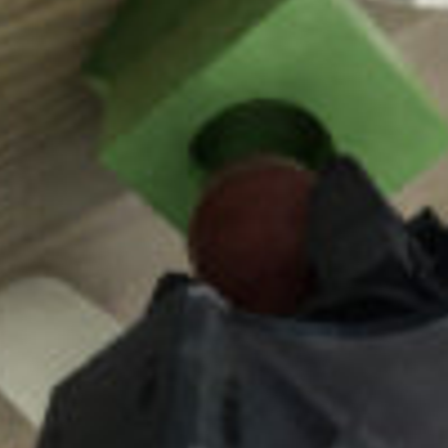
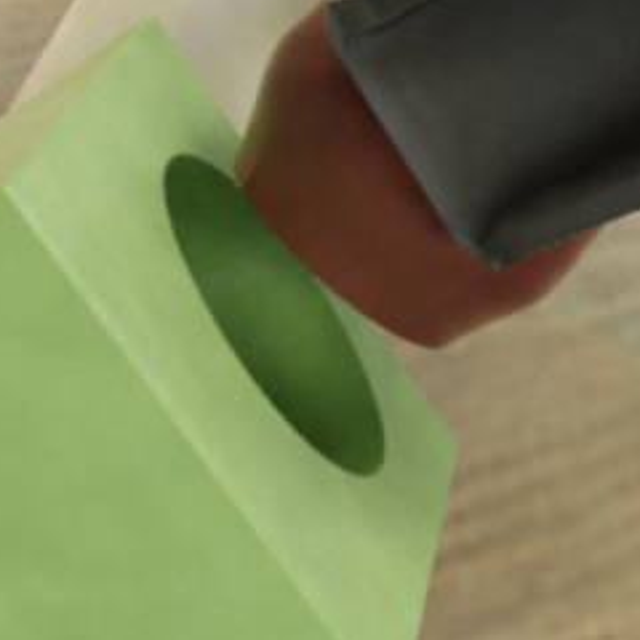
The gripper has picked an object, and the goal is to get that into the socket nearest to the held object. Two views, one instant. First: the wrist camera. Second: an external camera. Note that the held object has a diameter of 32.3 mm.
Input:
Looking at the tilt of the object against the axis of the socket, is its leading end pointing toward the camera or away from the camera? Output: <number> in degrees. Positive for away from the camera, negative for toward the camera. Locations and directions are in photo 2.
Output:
1
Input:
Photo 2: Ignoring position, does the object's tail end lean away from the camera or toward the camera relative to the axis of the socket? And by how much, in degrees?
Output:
toward, 1°
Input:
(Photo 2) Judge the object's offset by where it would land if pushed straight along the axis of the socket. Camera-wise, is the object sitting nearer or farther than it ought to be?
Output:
farther
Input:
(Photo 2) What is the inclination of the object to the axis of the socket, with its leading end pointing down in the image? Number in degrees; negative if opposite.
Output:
15
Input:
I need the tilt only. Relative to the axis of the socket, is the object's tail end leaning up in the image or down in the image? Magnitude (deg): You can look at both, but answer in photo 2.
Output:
up, 15°
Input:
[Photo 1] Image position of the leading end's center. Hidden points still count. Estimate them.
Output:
[253, 198]
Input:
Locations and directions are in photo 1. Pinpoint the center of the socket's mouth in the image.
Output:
[261, 167]
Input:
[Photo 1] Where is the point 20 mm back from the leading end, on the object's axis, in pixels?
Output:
[276, 268]
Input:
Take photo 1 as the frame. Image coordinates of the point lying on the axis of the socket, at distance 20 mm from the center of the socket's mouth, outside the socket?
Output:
[269, 216]
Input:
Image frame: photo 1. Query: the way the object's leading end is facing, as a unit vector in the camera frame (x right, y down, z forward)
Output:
[-0.25, -0.53, 0.81]
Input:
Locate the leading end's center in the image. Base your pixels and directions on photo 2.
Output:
[344, 249]
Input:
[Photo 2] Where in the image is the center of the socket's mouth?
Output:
[277, 314]
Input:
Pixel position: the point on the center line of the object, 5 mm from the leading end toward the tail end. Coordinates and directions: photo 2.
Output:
[380, 208]
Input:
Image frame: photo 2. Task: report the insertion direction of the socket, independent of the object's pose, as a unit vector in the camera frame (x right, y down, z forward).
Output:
[-0.82, 0.49, 0.30]
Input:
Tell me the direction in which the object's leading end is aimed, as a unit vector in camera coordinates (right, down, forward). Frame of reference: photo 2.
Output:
[-0.65, 0.69, 0.33]
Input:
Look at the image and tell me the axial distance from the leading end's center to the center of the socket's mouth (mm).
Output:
7 mm
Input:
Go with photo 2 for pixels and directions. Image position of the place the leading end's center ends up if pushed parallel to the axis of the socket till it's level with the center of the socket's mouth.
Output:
[277, 292]
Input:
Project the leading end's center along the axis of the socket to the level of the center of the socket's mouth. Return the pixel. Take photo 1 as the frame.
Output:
[251, 181]
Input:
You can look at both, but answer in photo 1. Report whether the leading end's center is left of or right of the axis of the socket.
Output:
left
